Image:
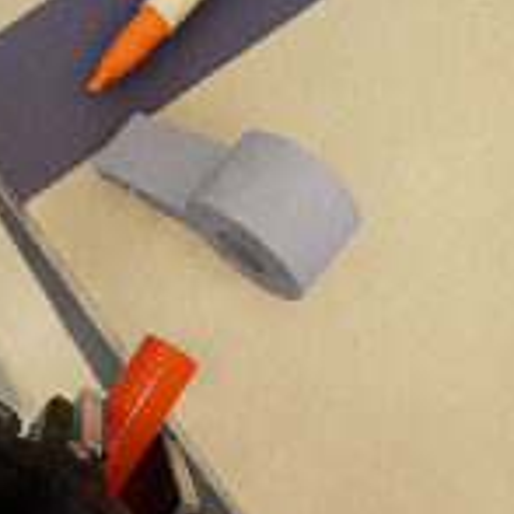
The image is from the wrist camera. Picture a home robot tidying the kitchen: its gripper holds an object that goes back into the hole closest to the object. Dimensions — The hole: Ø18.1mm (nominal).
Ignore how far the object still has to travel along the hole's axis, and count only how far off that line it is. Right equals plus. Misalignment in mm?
3.1 mm
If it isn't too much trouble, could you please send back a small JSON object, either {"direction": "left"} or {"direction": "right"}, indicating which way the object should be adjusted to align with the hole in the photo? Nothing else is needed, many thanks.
{"direction": "left"}
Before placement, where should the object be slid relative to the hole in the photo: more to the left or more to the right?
It should be slid more to the left.
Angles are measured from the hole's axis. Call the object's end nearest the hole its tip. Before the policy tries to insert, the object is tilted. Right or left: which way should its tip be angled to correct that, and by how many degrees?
Right, 9 degrees
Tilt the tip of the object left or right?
Right
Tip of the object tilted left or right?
Left
